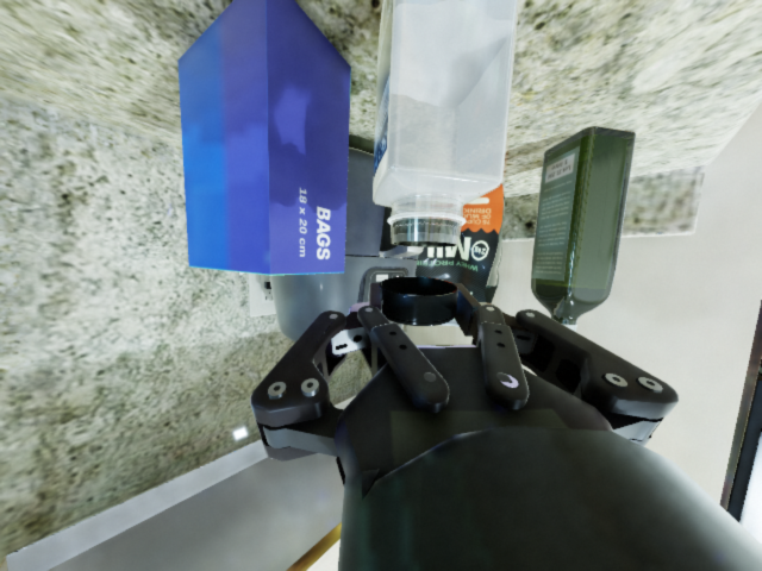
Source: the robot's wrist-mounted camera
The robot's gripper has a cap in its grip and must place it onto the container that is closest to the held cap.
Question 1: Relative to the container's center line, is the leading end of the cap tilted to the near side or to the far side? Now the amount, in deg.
Near side, 10 degrees

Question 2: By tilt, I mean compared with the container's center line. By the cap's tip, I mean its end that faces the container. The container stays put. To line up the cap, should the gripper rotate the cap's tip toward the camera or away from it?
Rotate the tip 10° away from the camera.

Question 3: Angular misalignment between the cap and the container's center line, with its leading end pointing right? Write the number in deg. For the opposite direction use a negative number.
0

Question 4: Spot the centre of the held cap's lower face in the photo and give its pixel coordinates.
(417, 284)

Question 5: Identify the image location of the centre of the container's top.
(424, 244)

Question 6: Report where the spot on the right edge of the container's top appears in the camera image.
(458, 245)

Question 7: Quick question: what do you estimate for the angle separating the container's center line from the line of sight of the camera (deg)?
85 degrees

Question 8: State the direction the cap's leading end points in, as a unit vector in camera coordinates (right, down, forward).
[0.01, -0.97, -0.26]

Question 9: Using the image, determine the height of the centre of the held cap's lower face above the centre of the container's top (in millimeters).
29.1 mm

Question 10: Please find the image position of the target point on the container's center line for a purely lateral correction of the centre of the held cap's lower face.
(421, 283)

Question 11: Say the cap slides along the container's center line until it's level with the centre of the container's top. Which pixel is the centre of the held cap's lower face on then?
(419, 242)
